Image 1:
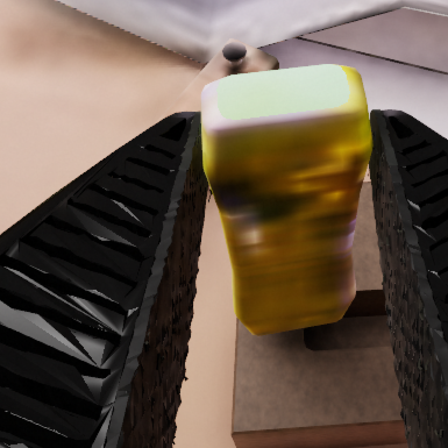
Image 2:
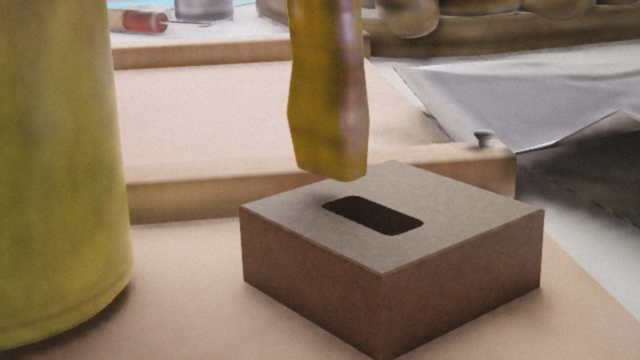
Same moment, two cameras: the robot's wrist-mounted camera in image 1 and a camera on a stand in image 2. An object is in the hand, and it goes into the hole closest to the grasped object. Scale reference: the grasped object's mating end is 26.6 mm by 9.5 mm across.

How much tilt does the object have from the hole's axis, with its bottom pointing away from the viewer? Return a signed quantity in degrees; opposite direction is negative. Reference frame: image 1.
+4

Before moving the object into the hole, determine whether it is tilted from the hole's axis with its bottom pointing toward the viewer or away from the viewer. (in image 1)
away

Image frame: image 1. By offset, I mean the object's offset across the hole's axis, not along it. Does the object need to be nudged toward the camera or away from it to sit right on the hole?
Away from it

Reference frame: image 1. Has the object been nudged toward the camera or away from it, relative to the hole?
Toward it

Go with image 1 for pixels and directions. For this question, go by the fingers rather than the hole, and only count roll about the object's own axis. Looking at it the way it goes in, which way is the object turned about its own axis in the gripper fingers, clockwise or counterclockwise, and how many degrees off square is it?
7° counterclockwise

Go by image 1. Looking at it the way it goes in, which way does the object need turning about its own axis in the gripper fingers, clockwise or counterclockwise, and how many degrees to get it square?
7° clockwise

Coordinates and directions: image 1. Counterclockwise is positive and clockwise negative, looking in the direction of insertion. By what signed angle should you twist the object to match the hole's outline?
-7°

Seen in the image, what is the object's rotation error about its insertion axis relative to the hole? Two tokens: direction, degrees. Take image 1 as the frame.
anticlockwise 7
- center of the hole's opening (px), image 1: [365, 318]
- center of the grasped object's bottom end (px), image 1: [295, 311]
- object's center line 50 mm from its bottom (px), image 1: [291, 232]
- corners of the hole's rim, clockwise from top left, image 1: [302, 293], [423, 287], [430, 343], [303, 351]
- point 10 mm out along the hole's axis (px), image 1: [367, 303]
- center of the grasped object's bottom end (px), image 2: [331, 173]
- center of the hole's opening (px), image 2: [371, 214]
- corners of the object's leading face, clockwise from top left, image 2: [294, 170], [314, 161], [369, 176], [349, 186]
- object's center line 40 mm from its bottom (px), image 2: [320, 40]
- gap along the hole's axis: 7.8 mm
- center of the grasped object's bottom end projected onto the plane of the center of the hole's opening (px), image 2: [332, 198]
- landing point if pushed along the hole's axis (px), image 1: [296, 322]

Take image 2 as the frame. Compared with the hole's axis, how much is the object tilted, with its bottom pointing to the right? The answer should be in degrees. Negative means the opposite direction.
+3

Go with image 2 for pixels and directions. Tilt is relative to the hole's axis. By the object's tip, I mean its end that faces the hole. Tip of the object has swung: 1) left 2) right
2
